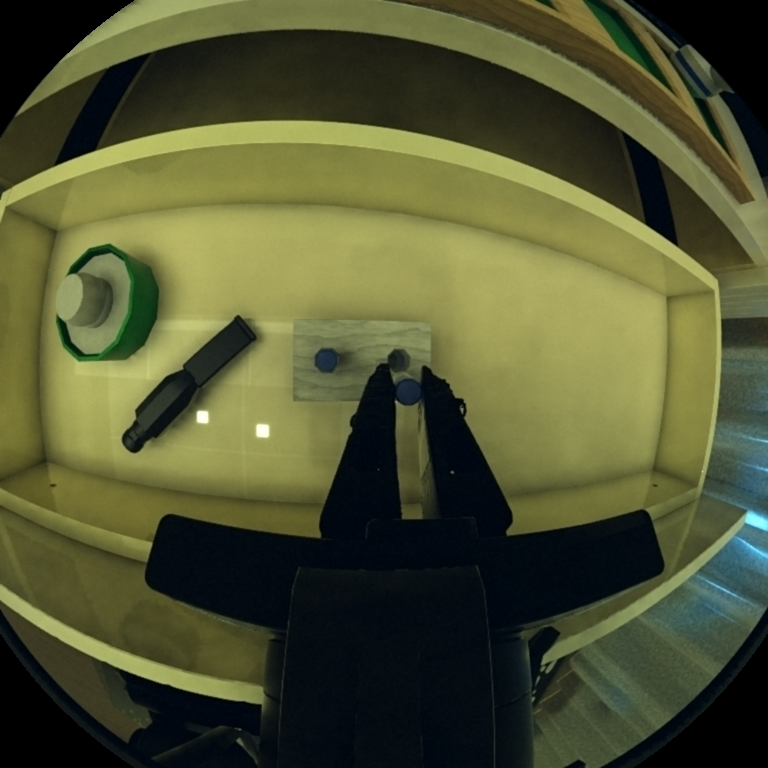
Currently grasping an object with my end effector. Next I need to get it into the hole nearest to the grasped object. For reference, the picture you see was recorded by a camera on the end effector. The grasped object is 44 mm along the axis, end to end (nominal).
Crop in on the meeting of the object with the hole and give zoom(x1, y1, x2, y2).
zoom(370, 330, 470, 430)
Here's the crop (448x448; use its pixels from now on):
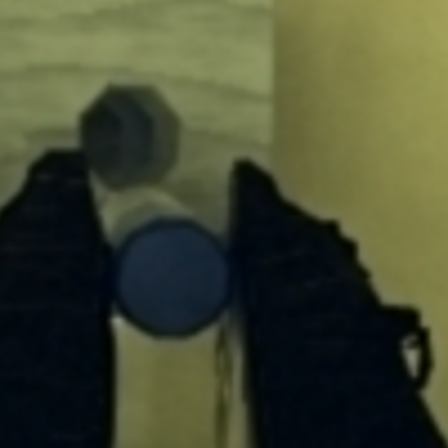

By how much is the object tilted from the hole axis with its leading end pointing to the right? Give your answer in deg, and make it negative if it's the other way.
10

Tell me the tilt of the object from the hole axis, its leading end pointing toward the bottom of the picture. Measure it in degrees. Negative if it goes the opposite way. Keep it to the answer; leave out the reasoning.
0

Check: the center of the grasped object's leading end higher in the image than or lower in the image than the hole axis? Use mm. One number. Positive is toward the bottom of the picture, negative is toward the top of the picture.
9.1

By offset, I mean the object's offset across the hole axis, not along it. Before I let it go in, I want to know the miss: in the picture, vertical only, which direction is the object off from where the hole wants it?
Down

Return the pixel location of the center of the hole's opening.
(130, 138)

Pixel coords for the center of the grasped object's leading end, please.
(140, 230)

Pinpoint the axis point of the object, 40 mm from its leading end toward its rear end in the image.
(168, 273)

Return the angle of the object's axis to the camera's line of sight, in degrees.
5°

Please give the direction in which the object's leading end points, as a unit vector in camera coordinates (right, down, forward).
[0.00, -0.08, 1.00]

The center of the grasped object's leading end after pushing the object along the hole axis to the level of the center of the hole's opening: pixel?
(137, 230)

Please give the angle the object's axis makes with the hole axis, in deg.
10°
